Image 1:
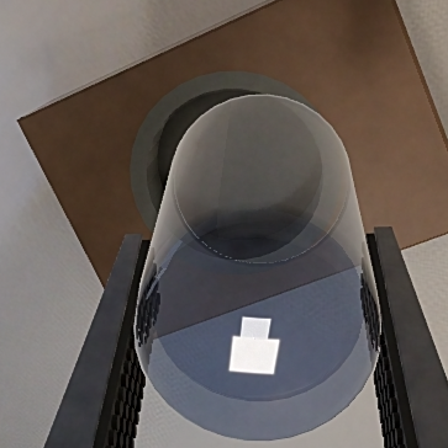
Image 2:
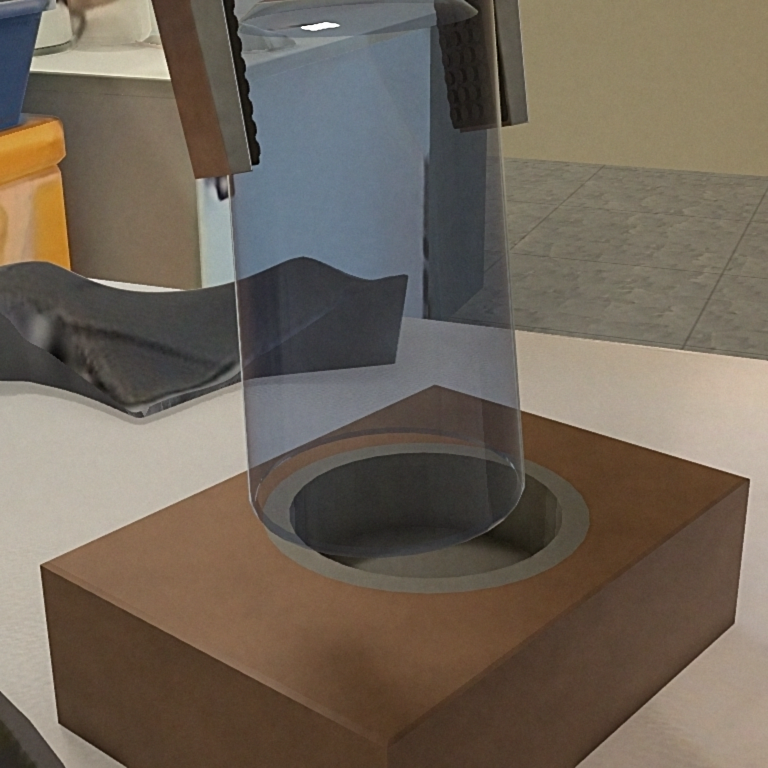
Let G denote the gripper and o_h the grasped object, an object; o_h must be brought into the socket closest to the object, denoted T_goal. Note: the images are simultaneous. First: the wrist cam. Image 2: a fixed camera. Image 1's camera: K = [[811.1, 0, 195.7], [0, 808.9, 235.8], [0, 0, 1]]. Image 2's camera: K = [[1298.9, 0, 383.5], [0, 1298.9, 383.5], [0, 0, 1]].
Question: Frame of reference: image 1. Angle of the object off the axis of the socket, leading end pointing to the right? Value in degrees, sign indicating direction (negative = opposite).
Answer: -3
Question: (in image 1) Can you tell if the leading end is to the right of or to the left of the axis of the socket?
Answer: right
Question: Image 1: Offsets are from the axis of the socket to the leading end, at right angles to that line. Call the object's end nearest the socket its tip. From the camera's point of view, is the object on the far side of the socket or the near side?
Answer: The near side
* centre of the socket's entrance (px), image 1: [233, 177]
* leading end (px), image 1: [259, 182]
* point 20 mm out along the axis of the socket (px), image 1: [227, 192]
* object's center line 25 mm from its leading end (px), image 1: [259, 204]
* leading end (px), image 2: [387, 489]
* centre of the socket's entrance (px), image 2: [425, 509]
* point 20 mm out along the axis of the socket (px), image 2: [426, 431]
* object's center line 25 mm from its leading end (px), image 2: [380, 389]
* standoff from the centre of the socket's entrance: 7.5 mm
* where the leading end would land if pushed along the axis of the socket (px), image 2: [387, 518]
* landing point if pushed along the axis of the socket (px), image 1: [261, 177]
